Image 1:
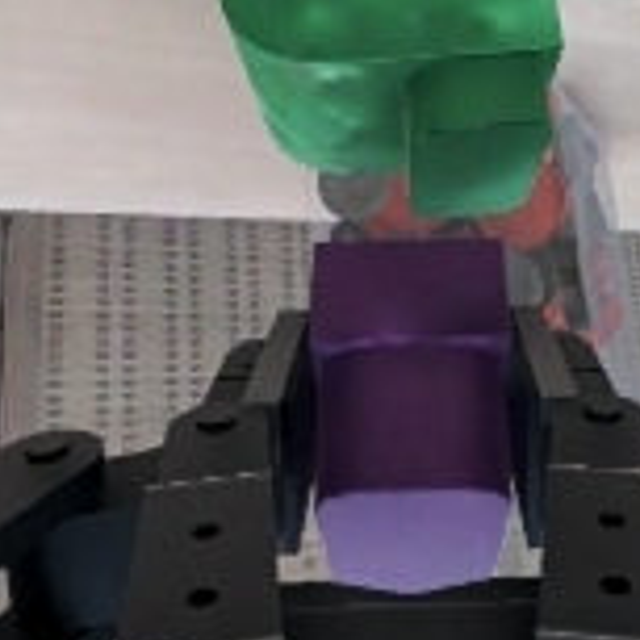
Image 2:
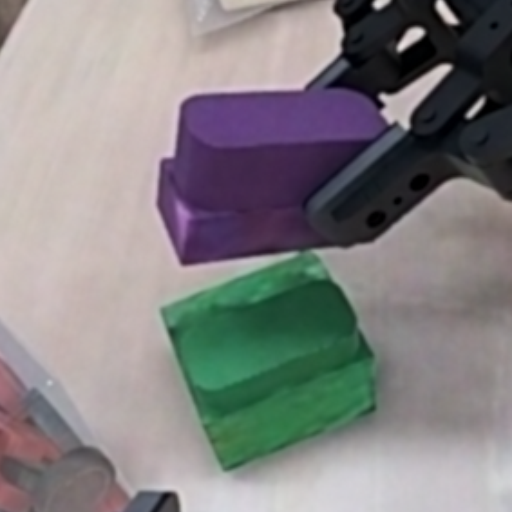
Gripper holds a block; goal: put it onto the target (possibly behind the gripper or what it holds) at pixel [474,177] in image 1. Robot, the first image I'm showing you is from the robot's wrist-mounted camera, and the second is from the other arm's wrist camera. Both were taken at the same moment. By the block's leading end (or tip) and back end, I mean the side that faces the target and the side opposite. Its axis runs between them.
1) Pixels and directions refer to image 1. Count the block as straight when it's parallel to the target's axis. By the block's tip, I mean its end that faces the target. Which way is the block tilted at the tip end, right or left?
Right

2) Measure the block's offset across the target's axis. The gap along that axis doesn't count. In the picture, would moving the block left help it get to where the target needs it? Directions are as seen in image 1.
No

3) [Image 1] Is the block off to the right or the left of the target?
It's off to the left.

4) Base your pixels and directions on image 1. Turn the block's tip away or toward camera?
toward

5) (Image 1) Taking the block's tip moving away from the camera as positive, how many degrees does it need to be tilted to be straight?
-18.6°

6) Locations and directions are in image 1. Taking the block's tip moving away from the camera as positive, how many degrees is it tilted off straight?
18.6°

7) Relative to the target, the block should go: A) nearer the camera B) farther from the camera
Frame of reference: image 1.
B

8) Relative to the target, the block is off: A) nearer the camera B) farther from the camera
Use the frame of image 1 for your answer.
A

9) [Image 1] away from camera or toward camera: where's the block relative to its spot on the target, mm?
toward camera, 11 mm
